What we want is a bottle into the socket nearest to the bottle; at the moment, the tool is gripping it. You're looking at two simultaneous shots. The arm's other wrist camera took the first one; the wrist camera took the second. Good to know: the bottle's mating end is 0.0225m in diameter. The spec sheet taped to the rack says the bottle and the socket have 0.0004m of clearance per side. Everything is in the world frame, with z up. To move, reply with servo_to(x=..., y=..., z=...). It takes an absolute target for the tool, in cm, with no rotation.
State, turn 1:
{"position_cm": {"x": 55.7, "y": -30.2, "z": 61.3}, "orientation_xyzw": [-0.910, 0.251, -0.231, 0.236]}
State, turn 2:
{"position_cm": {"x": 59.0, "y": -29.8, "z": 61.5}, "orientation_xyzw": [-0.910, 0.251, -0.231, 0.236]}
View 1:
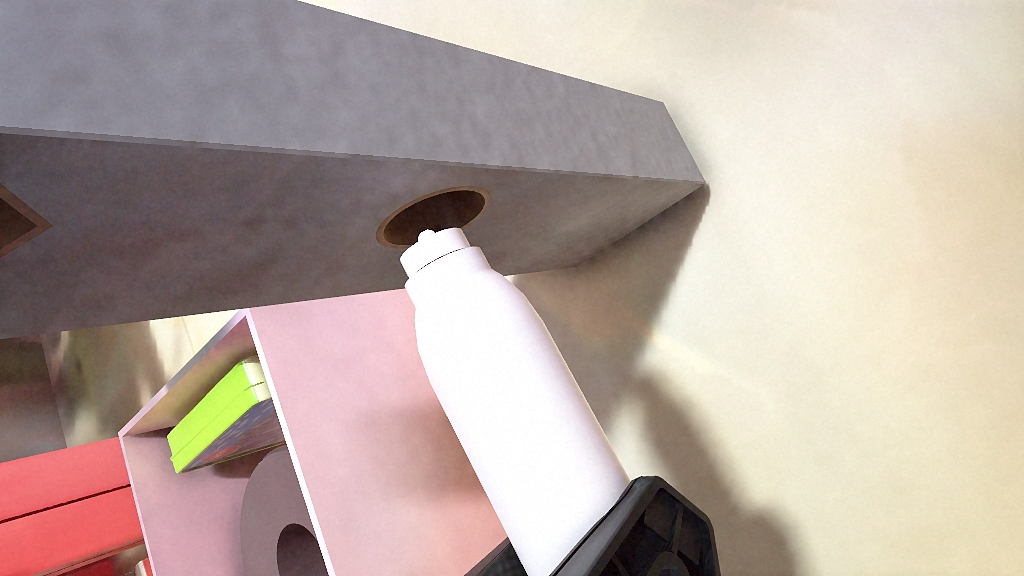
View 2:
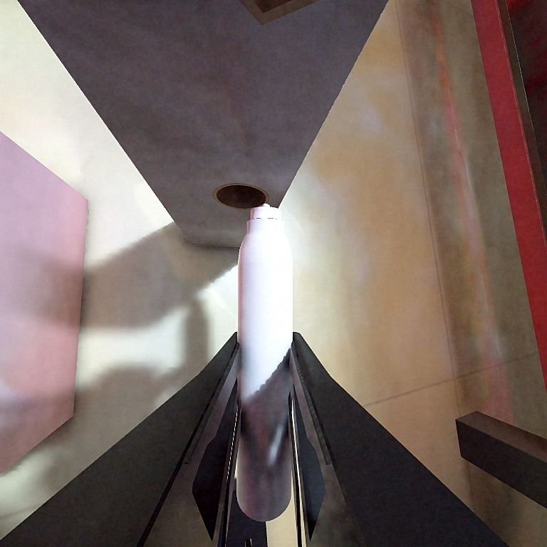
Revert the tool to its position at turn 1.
servo_to(x=55.7, y=-30.2, z=61.3)
